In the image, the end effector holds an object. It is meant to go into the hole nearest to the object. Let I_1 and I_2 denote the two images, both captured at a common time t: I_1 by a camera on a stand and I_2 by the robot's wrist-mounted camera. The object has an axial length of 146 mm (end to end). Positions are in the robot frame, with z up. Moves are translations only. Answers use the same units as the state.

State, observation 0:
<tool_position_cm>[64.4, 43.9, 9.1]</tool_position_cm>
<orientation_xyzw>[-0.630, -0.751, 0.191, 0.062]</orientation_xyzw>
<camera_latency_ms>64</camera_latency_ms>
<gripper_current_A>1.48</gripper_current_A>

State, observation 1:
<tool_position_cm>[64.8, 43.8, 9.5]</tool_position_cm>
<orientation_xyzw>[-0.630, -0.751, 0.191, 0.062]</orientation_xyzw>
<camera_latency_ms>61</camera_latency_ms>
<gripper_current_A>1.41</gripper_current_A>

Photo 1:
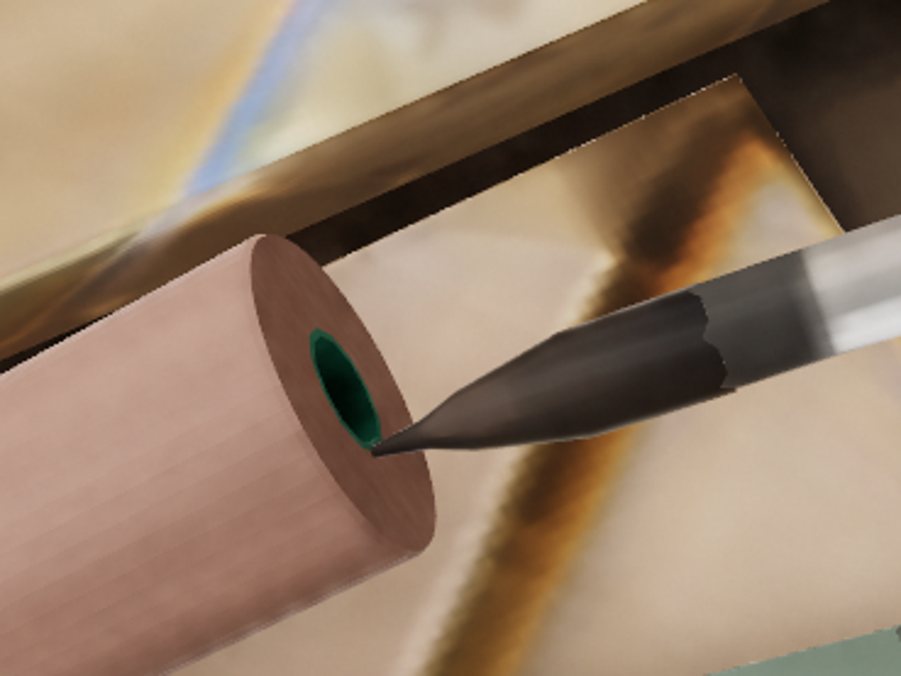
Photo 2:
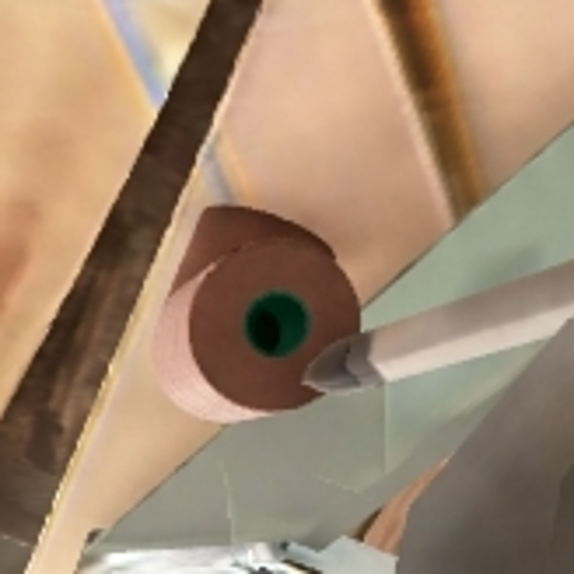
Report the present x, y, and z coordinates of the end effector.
[64.8, 43.8, 9.5]
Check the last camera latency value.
61 ms
